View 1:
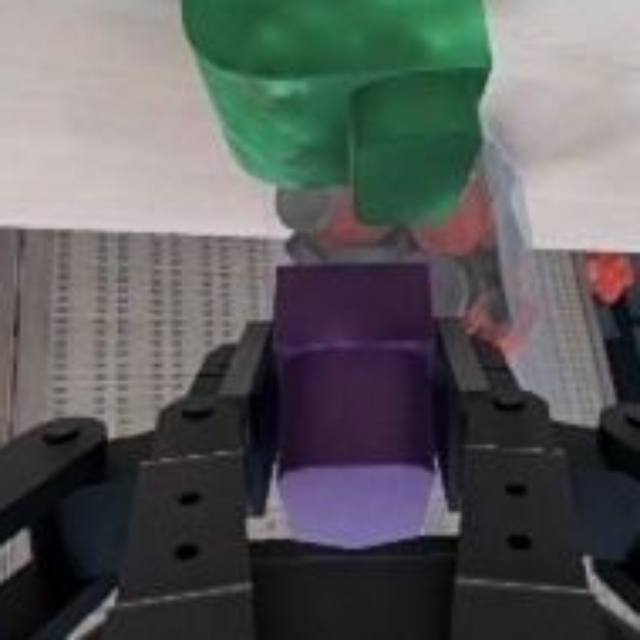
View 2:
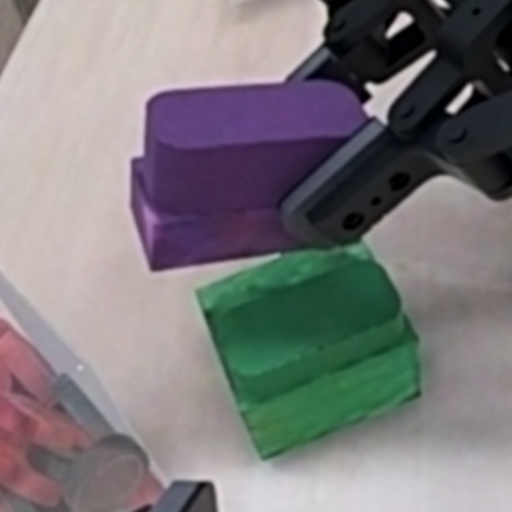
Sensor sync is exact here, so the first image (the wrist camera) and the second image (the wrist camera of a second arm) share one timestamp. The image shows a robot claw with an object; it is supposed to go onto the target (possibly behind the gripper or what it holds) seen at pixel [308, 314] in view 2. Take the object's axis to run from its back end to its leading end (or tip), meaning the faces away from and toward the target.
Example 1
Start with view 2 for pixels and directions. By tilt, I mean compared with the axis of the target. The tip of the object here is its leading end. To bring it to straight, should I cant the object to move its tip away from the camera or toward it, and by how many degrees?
Tip away from the camera, 7°

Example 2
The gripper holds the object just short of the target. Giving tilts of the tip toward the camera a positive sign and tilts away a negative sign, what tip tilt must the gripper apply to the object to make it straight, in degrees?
-7°

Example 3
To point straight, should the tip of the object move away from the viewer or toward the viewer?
away

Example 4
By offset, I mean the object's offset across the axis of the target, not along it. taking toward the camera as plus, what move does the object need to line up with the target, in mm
+15.1 mm

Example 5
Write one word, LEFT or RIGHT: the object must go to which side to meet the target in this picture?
RIGHT

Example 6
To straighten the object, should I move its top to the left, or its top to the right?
Top to the left
